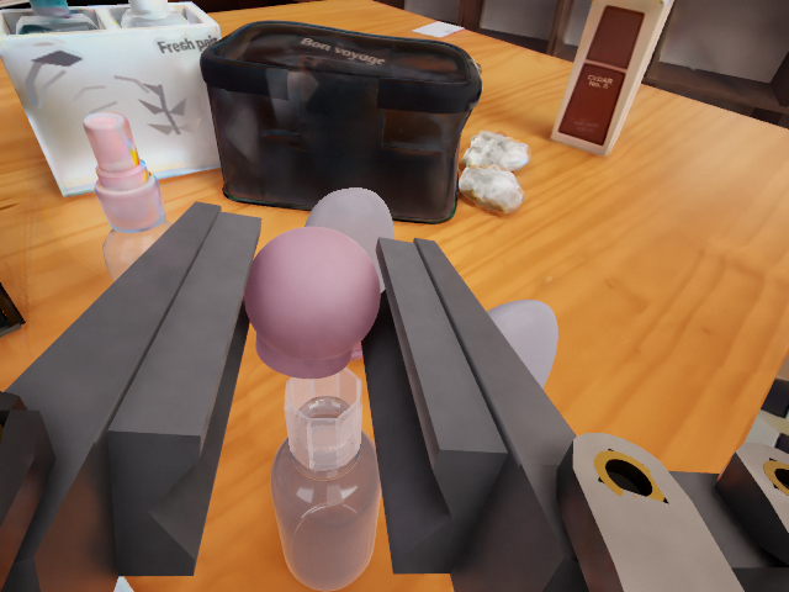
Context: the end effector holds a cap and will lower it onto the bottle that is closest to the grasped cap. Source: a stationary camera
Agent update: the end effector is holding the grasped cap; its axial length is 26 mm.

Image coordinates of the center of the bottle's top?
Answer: (323, 390)
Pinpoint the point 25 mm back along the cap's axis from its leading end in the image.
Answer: (323, 236)
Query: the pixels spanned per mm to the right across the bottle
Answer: 4.4
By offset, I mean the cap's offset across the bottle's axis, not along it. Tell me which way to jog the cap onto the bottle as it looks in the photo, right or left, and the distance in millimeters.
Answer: Right, 4 millimeters
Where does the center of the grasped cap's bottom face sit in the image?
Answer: (304, 348)
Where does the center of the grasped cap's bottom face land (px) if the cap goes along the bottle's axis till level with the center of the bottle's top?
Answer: (307, 396)
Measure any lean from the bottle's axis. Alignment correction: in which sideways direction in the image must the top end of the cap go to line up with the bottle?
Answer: Left
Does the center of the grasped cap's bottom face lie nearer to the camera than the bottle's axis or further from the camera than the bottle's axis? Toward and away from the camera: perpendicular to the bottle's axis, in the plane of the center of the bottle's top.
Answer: nearer
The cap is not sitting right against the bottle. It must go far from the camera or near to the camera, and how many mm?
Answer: Far from the camera, by 1 mm.
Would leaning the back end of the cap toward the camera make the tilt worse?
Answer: No
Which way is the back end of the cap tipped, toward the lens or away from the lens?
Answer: Away from the lens
